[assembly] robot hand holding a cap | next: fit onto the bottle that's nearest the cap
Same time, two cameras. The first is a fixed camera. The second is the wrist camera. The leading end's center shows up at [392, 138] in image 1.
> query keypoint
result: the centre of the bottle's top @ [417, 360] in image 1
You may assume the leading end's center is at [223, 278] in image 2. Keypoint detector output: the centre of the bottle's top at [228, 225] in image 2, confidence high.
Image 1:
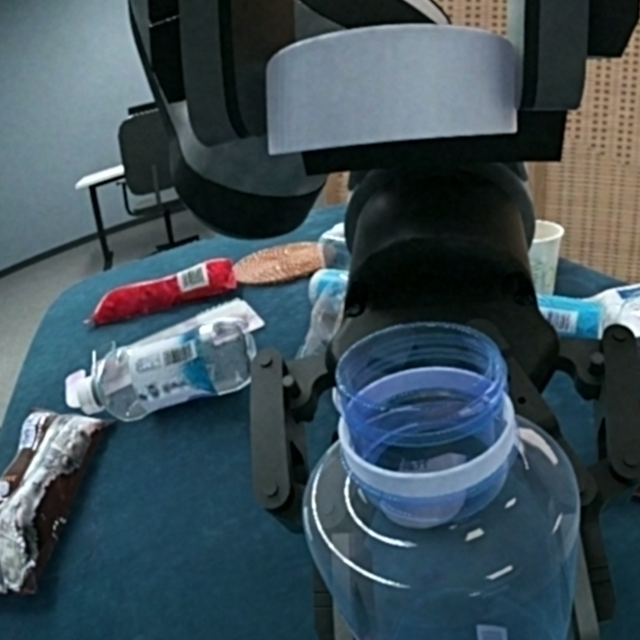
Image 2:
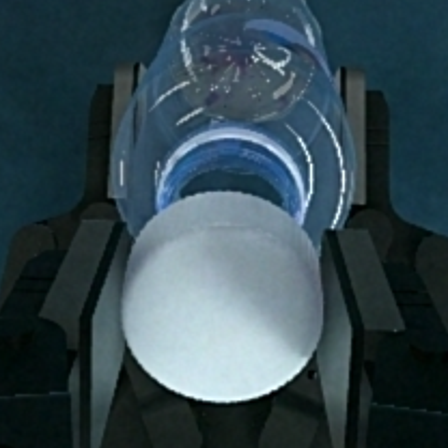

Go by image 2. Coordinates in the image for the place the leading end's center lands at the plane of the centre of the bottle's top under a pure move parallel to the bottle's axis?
[230, 201]
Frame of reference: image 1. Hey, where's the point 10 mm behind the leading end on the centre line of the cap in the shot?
[390, 62]
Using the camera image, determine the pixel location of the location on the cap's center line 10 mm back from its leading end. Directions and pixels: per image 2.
[221, 312]
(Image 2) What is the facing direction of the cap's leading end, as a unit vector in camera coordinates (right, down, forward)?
[0.02, -0.31, 0.95]
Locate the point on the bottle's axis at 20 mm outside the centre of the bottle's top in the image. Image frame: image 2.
[224, 267]
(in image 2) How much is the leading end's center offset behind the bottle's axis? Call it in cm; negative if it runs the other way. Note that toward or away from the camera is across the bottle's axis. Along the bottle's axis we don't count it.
-0.50
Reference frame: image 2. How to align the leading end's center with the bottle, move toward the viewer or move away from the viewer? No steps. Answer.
Away
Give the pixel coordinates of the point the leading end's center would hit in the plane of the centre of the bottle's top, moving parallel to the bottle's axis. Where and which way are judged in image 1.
[414, 377]
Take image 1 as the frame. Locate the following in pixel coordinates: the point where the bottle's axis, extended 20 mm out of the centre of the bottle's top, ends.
[405, 242]
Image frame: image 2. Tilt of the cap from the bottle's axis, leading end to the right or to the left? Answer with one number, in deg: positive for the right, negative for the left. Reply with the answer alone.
-1
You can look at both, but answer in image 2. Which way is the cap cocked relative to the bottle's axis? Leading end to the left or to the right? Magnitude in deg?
Left, 1°
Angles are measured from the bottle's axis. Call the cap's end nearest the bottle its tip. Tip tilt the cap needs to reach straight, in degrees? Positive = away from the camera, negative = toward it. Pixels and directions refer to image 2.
+5°
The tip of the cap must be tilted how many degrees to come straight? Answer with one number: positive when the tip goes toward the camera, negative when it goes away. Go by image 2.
-5°
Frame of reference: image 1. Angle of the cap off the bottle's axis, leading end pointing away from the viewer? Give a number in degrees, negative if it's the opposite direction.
-5
